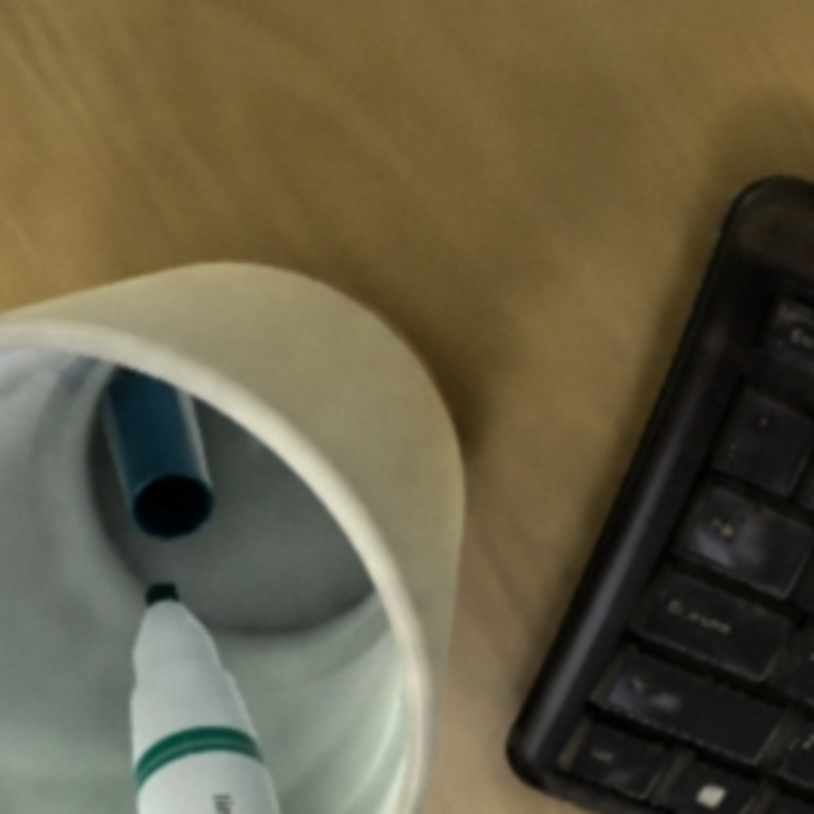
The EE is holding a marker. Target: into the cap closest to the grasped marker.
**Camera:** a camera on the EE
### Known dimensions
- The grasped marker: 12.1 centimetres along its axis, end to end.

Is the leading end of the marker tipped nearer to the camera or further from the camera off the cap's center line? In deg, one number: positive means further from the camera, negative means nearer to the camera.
-0.3
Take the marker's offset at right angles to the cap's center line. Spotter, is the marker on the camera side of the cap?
No
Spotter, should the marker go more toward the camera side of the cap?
Yes
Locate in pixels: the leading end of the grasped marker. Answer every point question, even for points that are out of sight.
[163, 585]
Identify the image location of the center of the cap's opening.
[171, 506]
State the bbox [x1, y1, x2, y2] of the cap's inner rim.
[133, 474, 210, 537]
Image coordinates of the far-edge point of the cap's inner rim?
[178, 536]
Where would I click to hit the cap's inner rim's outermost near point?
[164, 475]
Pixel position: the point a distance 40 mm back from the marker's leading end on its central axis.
[207, 782]
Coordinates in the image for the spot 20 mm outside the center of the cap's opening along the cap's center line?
[191, 584]
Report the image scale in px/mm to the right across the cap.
6.0
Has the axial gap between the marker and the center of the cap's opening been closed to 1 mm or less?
No
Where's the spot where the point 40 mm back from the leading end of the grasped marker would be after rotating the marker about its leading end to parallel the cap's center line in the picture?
[206, 782]
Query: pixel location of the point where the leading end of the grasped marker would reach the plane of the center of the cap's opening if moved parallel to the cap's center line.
[153, 538]
